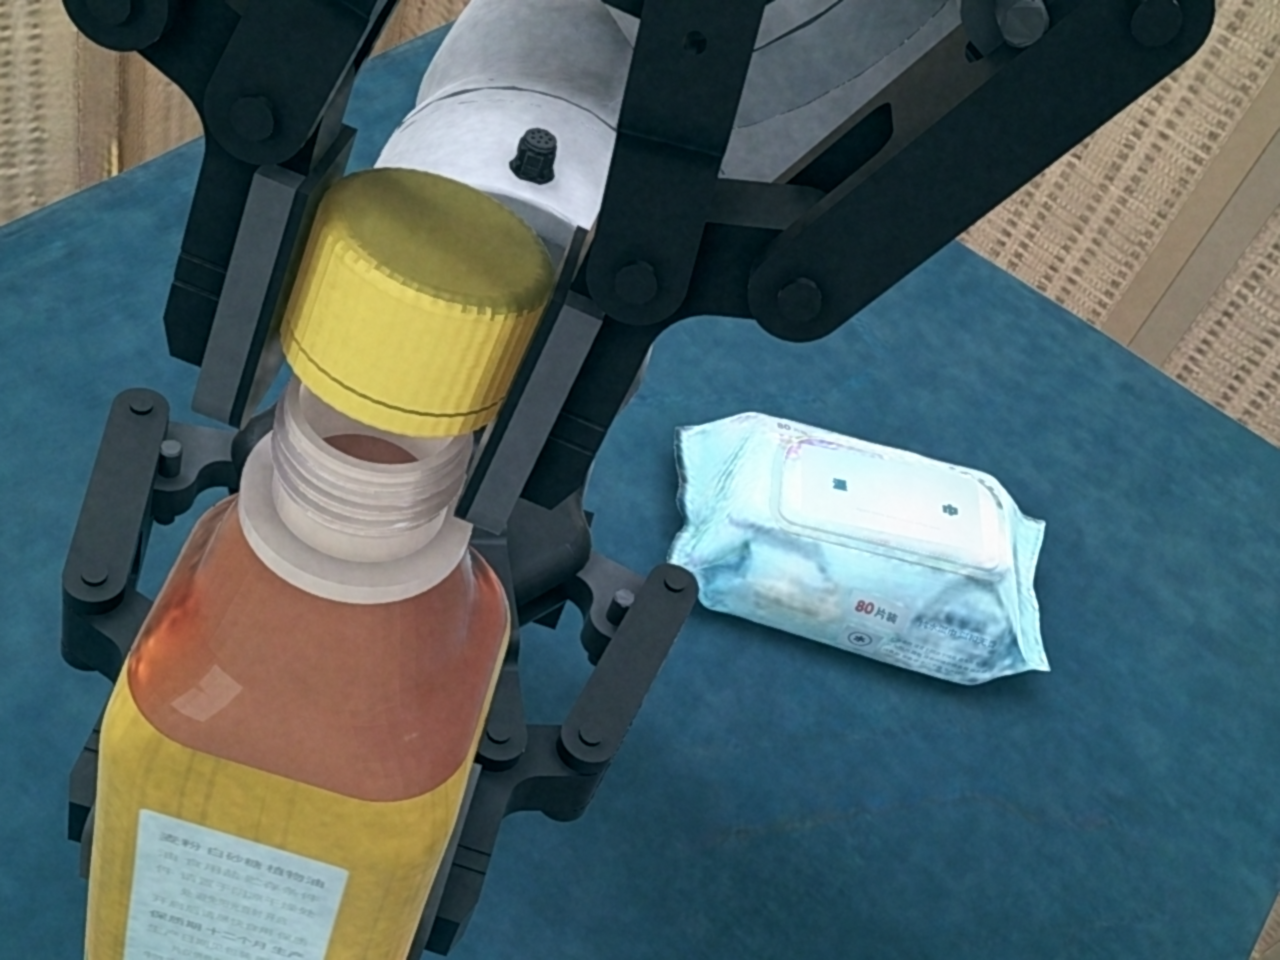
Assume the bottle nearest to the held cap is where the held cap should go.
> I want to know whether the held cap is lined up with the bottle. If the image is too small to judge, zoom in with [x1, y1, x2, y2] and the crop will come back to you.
[160, 160, 550, 550]
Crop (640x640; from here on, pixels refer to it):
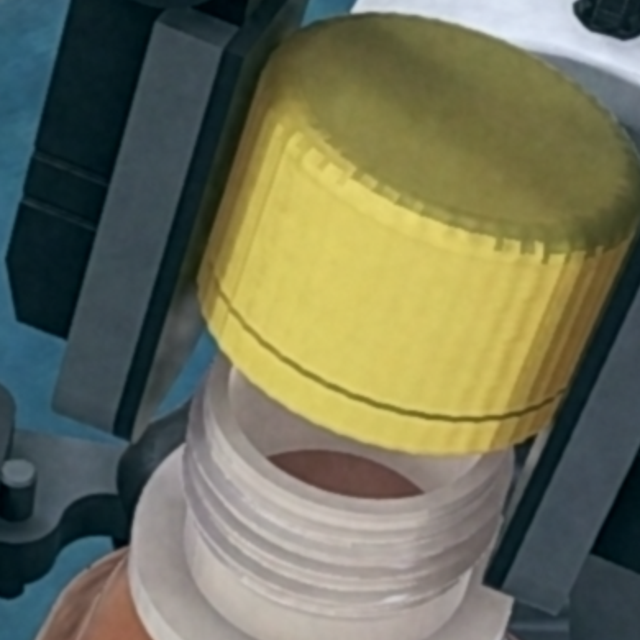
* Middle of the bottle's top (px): (362, 400)
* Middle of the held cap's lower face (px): (385, 332)
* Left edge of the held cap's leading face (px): (197, 271)
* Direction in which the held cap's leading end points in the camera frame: [-0.38, 0.72, 0.58]
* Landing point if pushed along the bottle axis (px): (372, 387)
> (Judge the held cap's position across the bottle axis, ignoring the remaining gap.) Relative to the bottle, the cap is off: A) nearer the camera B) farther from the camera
B
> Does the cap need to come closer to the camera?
Yes.
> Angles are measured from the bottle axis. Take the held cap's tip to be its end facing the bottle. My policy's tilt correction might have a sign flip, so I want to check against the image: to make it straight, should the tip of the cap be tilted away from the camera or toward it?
The tip should be tilted away from the camera.
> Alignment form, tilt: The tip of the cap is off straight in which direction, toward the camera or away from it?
The tip is off straight by 8° toward the camera.
